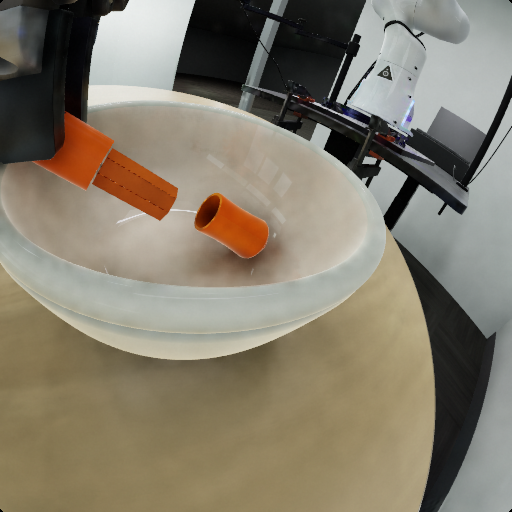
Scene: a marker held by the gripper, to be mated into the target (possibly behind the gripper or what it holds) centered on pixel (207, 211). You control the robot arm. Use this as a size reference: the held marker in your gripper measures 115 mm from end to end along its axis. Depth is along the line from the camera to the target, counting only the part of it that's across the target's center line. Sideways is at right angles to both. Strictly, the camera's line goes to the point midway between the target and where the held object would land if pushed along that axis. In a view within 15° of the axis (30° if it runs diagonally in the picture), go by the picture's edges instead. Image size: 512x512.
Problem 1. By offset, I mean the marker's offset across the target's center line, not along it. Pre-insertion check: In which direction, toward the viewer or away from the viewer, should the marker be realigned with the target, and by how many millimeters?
Away from the viewer, 5.7 mm
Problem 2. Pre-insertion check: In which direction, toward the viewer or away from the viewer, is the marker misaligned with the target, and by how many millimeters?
Toward the viewer, 5.7 mm
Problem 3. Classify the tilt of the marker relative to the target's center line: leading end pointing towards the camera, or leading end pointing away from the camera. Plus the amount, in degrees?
0°
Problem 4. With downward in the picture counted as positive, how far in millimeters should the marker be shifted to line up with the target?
-5.2 mm
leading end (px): (166, 203)
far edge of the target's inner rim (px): (200, 207)
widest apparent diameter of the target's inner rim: 37 px
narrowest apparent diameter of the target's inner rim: 16 px
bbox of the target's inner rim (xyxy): [195, 195, 219, 228]
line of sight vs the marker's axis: 72°
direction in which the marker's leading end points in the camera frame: [0.65, 0.37, 0.66]
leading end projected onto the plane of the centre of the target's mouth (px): (206, 226)
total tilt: 1°
